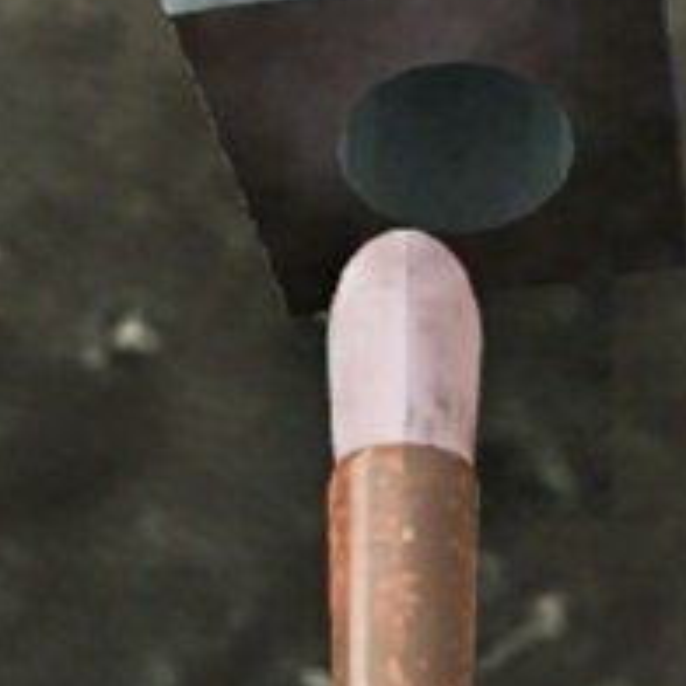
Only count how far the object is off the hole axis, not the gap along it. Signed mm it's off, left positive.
3 mm
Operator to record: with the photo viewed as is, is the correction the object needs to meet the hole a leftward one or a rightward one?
Rightward
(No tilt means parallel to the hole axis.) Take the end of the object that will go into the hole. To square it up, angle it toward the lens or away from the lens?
Away from the lens
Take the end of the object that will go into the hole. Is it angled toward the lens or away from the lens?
Toward the lens
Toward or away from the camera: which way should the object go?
Toward the camera
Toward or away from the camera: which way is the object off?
Away from the camera
